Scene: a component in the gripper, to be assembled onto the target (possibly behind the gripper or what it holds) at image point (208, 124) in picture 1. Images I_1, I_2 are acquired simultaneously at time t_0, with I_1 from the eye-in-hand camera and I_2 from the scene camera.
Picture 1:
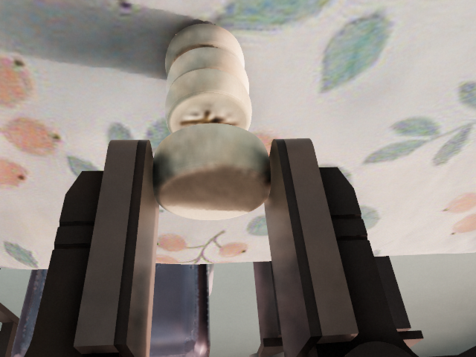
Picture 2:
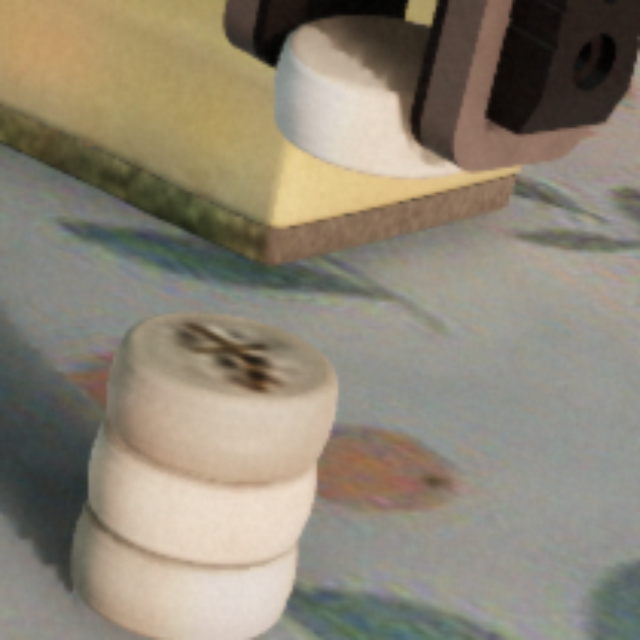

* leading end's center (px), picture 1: (211, 155)
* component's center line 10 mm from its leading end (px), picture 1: (212, 196)
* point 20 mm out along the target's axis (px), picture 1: (210, 182)
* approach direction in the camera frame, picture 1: [-0.07, -0.81, 0.59]
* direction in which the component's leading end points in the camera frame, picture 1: [-0.06, -0.86, 0.51]
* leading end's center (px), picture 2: (380, 137)
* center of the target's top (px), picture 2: (231, 354)
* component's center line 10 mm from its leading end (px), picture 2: (393, 54)
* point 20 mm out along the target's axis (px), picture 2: (268, 186)
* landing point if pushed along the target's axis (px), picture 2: (334, 334)
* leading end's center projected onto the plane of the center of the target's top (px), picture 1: (208, 80)
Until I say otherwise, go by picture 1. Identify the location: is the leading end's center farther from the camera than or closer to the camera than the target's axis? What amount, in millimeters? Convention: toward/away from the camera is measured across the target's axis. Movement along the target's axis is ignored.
15.7 mm closer
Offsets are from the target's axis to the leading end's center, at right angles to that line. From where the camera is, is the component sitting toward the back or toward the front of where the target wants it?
front
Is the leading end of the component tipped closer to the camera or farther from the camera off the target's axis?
closer
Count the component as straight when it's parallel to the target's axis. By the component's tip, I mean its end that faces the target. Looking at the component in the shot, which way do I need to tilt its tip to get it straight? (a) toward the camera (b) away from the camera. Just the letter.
b
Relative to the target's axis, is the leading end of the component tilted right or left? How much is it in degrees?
0.1° left
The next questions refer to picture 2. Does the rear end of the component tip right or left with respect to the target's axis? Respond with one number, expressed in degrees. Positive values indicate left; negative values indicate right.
3.5
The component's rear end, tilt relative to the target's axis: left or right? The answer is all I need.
left
